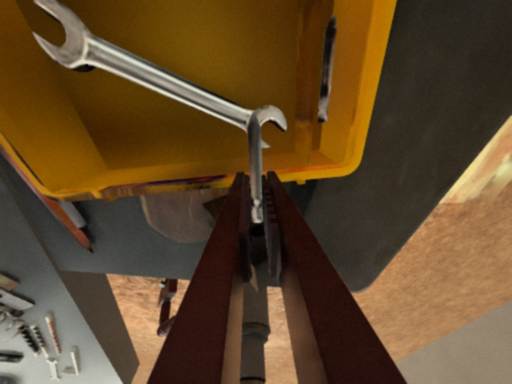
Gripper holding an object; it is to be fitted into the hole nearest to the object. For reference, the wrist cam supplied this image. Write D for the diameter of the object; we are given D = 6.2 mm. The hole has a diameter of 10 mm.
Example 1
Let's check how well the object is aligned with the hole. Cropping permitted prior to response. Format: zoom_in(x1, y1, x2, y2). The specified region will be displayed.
zoom_in(230, 160, 330, 260)
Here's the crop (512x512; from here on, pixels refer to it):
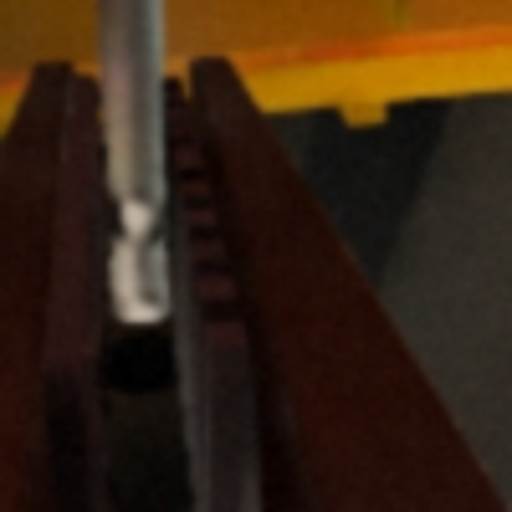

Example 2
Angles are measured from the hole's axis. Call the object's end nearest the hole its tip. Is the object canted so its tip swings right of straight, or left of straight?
Left

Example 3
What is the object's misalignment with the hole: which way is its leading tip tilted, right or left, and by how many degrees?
Left, 4 degrees

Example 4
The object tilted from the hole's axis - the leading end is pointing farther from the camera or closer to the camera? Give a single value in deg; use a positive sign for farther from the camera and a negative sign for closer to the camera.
-11
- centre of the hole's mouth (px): x=141, y=362
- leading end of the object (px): x=141, y=311
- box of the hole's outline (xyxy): [96, 333, 186, 395]
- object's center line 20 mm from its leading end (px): x=134, y=128
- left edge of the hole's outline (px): x=95, y=368
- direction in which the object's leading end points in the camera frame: [0.04, 0.96, 0.27]
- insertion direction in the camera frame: [0.10, 0.89, 0.45]
